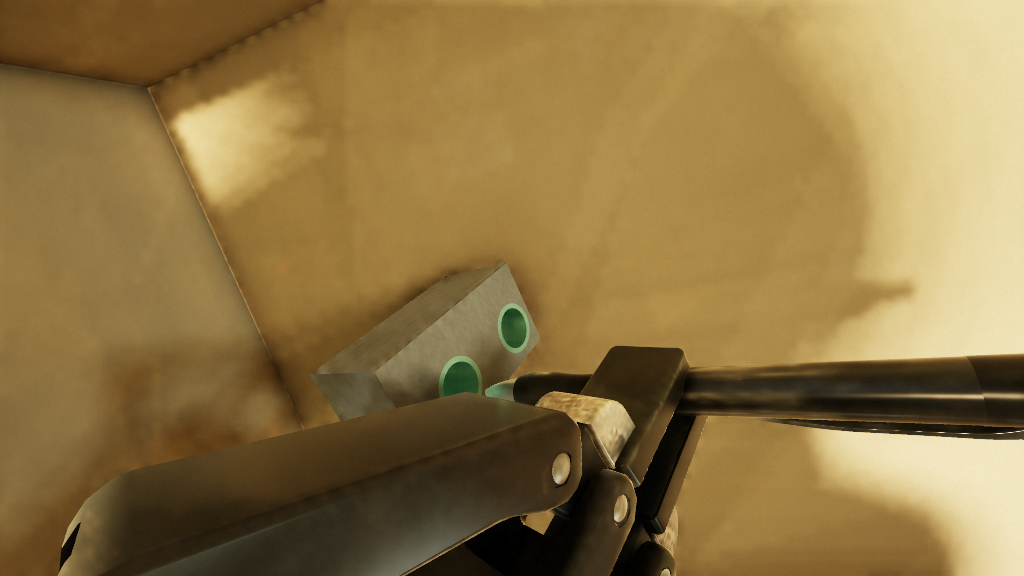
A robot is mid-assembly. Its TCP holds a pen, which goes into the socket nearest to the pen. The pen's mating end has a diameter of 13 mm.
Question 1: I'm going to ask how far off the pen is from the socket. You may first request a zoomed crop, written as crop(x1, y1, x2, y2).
crop(400, 260, 620, 480)
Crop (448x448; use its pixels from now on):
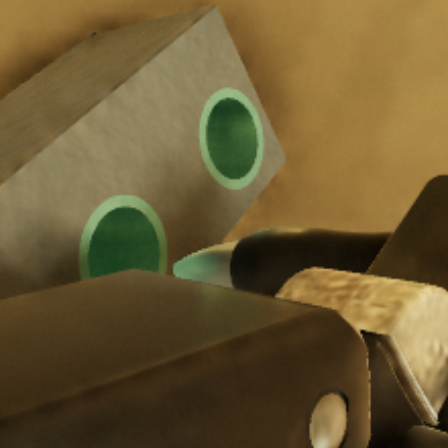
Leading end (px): (176, 269)
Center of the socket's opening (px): (125, 255)
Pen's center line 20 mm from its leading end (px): (265, 269)
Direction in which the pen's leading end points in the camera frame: [-0.77, 0.17, 0.62]
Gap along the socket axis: 5.8 mm
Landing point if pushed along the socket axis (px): (153, 269)

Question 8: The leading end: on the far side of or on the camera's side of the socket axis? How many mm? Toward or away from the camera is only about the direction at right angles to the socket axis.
7.1 mm to the far side

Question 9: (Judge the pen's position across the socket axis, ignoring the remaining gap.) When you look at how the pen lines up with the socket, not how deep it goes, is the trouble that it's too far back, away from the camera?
Yes
